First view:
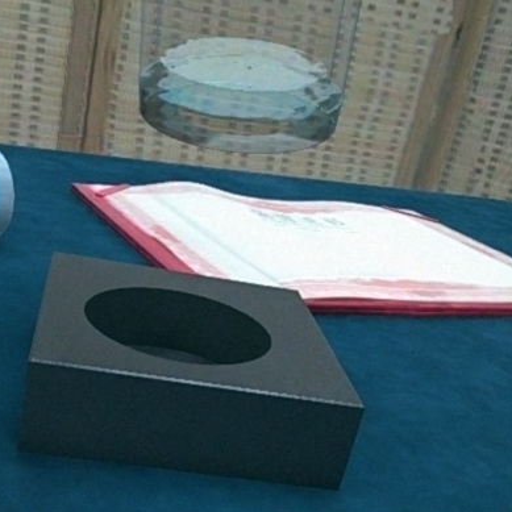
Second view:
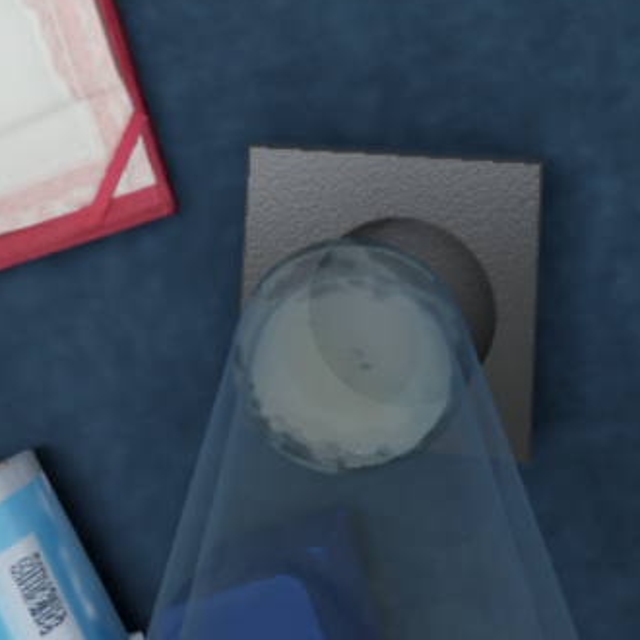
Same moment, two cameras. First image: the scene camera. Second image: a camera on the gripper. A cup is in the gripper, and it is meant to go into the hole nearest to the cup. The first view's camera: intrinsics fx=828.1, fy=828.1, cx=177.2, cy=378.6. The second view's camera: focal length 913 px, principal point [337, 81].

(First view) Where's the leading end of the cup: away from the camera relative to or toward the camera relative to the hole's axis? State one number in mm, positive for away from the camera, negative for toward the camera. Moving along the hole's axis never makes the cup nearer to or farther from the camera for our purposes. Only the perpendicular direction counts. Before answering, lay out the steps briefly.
The first view: leading end at [237, 114], hole at [178, 322]
The second view: leading end at [351, 347], hole at [400, 311]
Let g be the gap along the axis, d the offset away from the first view's camera, and s the offset to the right in the first view
s ≈ 5.4 mm
In the first view it looks 72.0 mm out along the axis: 0.93 g + 0.36 d = 72.0
In the second view it looks -7.0 mm across the axis (right is positive): -0.95 d - 0.32 s = -7.0
Solving: g = 75.3 mm, d = 5.5 mm
Answer: 5.5

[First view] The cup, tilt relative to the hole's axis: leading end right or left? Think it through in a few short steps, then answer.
Leading end at [237, 114]
30 mm back along its center line: [248, 20]
If it were straight, that would be at [257, 19]
The difference has a component of 8.9 px left
At about 3.16 px/mm, that's 8.9 / 3.16 = 2.8 mm
Its tail end leans asin(2.8 / 30) = 5° that way, so its leading end points right
Answer: right

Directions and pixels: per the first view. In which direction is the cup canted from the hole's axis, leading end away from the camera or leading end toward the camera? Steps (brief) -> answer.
If it were straight, the cup would be seen about 83° from end-on
It's seen about 70° from end-on
Its tail end leans 83 - 70 = 13° toward the camera, so its leading end points away from the camera
Answer: away
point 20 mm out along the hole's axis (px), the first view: [189, 271]
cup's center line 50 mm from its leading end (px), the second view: [355, 433]
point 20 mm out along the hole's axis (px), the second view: [392, 324]
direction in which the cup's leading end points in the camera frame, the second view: [0.00, -0.12, 0.99]
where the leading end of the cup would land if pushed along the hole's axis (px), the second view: [388, 293]
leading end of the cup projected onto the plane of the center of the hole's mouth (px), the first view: [194, 320]
